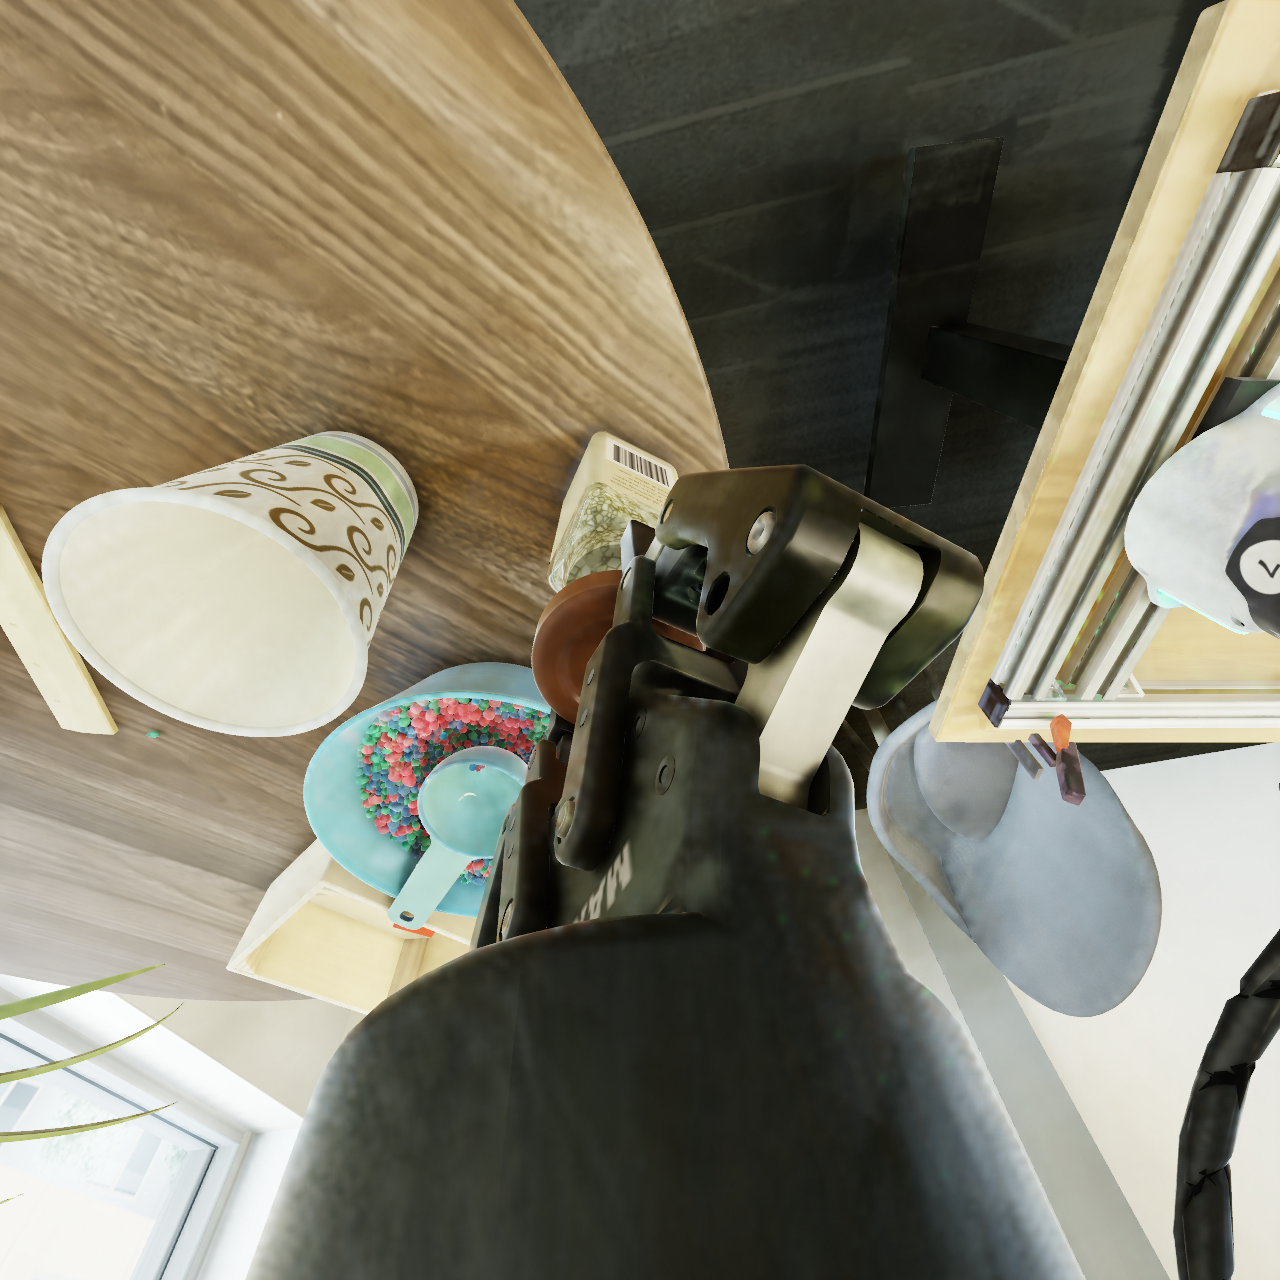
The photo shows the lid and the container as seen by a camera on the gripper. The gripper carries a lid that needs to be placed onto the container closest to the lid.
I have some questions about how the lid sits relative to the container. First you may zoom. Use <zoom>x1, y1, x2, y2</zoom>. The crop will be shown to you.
<zoom>460, 420, 760, 720</zoom>
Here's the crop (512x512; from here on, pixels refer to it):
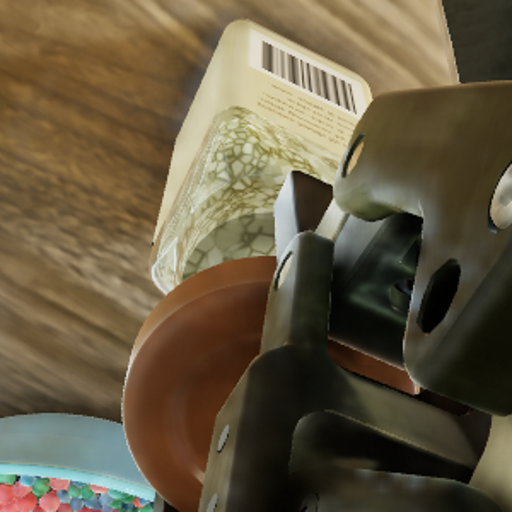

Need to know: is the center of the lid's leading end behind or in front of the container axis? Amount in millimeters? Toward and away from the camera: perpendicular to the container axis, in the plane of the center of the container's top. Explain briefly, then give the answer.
Leading end at [268, 384], container at [270, 298]
Gap along the axis ≈ 31.1 mm
Pushed straight on, it lands at [268, 288]
Its miss has a component of 9.7 px toward the viewer
Scale that way ≈ 4.67 px/mm
Offset = 9.7 / 4.67 = 2.1 mm
Final answer: in front, 2.1 mm

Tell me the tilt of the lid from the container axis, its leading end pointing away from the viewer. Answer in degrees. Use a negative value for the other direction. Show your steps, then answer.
Leading end at [268, 384]
10 mm back along its center line: [270, 417]
If it were straight, that would be at [269, 422]
The difference has a component of 4.2 px toward the viewer
At about 5.28 px/mm, that's 4.2 / 5.28 = 0.8 mm
Its back end leans asin(0.8 / 10) = 5° that way, so its leading end points away from the viewer
Final answer: 5

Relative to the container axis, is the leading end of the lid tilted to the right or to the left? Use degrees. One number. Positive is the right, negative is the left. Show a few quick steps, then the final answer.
Leading end at [268, 384]
10 mm back along its center line: [270, 417]
If it were straight, that would be at [269, 422]
The difference has a component of 1.7 px to the right
At about 6.6 px/mm, that's 1.7 / 6.6 = 0.3 mm
Its back end leans asin(0.3 / 10) = 2° that way, so its leading end points to the left
Final answer: -2
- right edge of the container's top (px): [369, 298]
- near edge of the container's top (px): [270, 207]
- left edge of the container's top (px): [171, 298]
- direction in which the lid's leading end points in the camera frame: [-0.06, -0.50, 0.87]
